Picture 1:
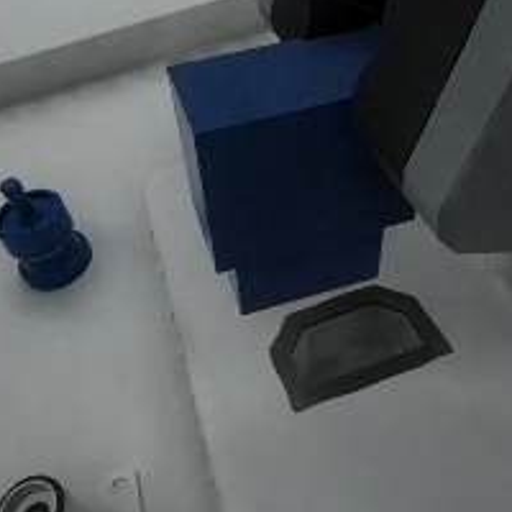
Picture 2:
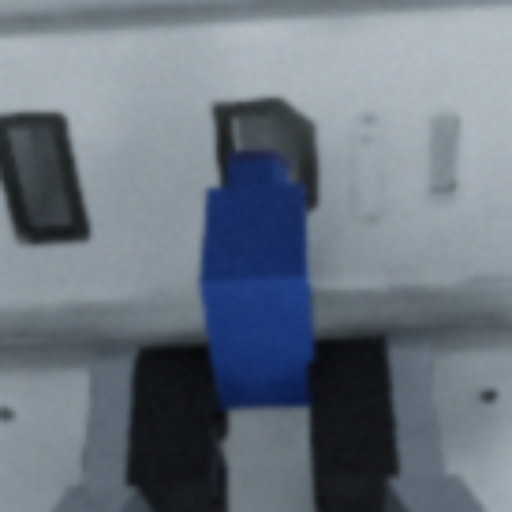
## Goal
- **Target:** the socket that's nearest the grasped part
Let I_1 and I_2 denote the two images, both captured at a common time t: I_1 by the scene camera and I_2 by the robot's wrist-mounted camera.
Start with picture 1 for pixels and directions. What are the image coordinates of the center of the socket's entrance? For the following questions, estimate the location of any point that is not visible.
x=351, y=338
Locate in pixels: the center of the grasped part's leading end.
x=299, y=272
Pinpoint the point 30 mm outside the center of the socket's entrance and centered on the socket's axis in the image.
x=342, y=188
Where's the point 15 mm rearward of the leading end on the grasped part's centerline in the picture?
x=297, y=176
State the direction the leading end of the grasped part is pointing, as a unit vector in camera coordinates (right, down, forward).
[0.07, 0.72, 0.69]
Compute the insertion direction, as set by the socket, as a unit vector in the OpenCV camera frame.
[0.16, 0.69, 0.71]
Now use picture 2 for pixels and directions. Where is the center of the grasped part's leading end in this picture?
x=262, y=200
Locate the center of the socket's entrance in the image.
x=267, y=167
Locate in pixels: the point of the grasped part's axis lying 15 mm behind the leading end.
x=261, y=275
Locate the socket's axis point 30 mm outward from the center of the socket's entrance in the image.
x=263, y=287
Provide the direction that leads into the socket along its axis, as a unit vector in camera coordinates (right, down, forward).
[0.02, -0.50, 0.87]
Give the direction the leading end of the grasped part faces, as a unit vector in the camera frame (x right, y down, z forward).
[0.01, -0.58, 0.81]
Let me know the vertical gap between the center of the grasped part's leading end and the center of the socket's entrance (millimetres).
18.6
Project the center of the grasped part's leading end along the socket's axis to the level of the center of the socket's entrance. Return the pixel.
x=265, y=133
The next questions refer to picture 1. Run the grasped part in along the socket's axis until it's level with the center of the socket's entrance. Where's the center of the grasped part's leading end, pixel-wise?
x=313, y=352
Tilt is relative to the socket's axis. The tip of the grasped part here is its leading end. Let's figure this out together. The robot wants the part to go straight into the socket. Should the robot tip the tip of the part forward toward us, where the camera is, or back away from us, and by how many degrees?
Back away from us, 2 degrees.
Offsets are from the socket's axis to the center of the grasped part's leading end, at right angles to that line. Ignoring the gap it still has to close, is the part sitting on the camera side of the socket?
Yes
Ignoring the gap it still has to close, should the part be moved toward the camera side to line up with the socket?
No
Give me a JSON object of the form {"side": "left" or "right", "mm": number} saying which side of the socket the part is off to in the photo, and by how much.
{"side": "left", "mm": 5.9}
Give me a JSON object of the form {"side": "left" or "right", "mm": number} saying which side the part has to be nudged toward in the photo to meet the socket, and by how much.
{"side": "right", "mm": 5.9}
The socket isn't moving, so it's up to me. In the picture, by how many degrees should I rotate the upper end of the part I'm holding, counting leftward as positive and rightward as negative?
5°
